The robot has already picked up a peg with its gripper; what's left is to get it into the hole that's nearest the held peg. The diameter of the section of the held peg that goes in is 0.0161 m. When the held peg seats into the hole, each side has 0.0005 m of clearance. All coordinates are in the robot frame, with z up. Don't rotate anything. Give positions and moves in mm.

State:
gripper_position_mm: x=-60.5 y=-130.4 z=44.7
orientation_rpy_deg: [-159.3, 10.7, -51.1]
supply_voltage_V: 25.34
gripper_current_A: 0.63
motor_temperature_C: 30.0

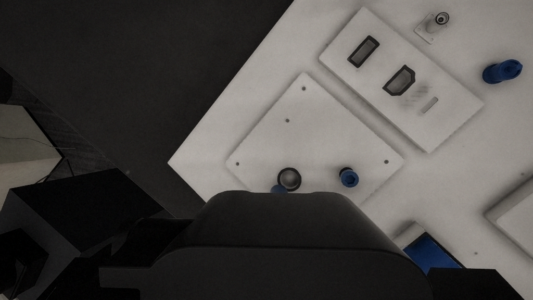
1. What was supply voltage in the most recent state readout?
25.34 V
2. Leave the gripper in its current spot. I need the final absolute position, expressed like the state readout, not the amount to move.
x=-60.5 y=-130.4 z=44.7
